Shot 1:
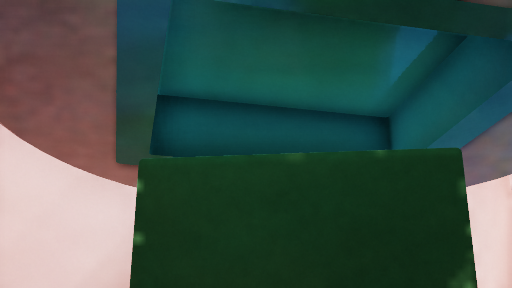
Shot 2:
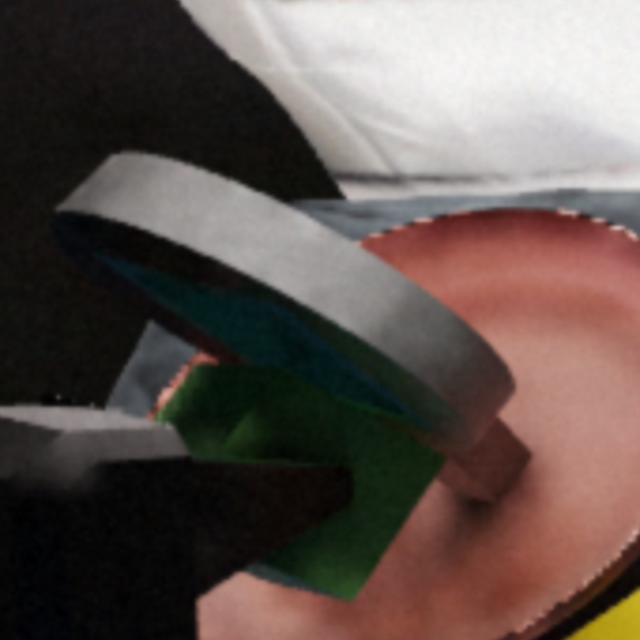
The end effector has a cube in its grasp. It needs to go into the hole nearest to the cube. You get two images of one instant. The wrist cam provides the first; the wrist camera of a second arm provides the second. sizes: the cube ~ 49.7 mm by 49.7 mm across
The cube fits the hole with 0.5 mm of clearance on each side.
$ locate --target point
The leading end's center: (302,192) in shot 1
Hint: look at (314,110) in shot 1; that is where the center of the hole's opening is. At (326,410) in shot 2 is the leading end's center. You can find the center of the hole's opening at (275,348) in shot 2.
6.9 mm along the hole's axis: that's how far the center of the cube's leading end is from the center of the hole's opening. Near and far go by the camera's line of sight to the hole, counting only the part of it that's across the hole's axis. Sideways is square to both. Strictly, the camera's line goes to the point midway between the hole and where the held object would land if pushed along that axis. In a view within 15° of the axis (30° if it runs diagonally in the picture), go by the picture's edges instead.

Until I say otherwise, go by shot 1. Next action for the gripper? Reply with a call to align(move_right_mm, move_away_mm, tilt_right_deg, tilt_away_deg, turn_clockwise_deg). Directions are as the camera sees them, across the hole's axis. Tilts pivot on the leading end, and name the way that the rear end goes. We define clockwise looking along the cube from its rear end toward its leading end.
align(2.5, -21.5, 0, -4, 20)
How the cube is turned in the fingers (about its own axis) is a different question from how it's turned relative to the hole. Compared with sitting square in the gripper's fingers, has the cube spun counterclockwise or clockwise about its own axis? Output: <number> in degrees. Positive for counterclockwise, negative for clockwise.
10
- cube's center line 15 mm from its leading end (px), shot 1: (304,271)
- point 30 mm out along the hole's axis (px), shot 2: (202,431)
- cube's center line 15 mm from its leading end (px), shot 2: (295,452)
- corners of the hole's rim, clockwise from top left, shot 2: (128,272), (278,314), (408,416), (273,377)
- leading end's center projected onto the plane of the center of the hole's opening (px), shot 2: (341,392)
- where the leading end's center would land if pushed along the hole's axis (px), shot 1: (301,159)
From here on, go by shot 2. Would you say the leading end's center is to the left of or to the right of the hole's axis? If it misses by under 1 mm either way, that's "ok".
right
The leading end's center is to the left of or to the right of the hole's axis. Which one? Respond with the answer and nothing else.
right
